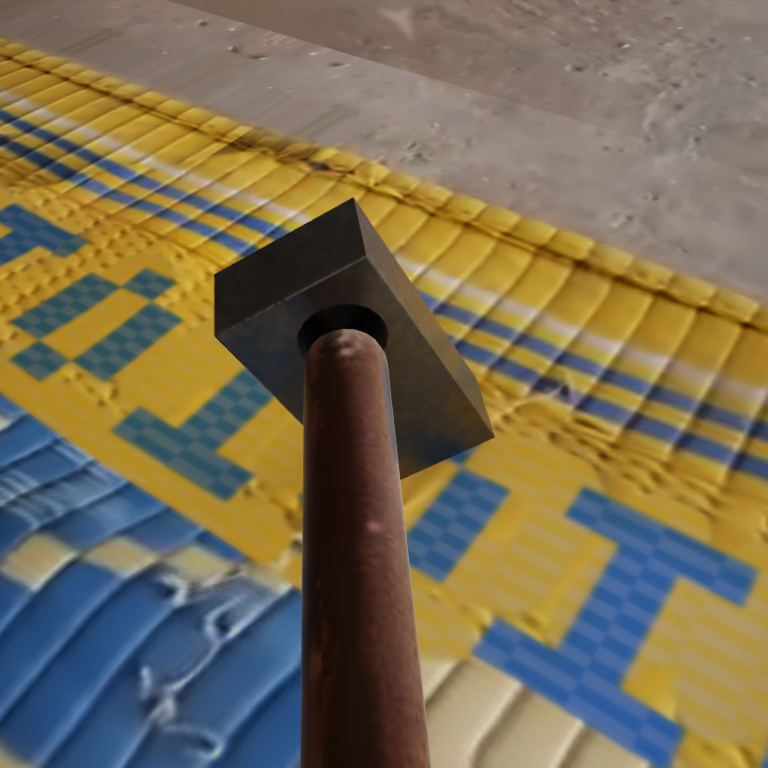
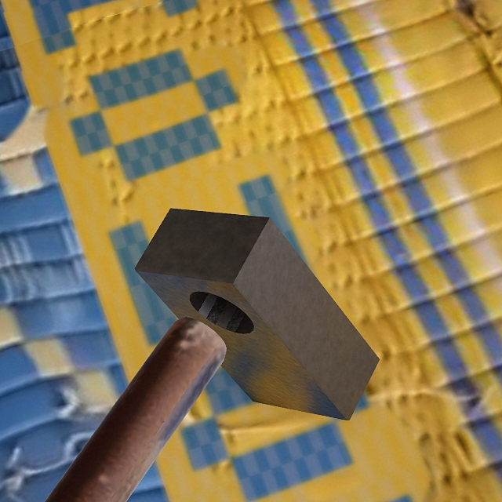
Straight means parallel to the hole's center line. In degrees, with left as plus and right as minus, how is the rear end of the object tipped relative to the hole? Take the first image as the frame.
+4°
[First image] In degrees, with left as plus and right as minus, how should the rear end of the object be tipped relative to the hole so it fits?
-4°
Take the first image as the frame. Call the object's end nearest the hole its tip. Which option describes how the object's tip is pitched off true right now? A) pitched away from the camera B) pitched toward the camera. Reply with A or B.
A
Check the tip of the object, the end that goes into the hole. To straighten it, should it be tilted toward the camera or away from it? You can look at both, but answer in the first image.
Toward the camera
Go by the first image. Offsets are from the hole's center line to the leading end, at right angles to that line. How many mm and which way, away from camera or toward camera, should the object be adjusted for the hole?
5 mm away from the camera.
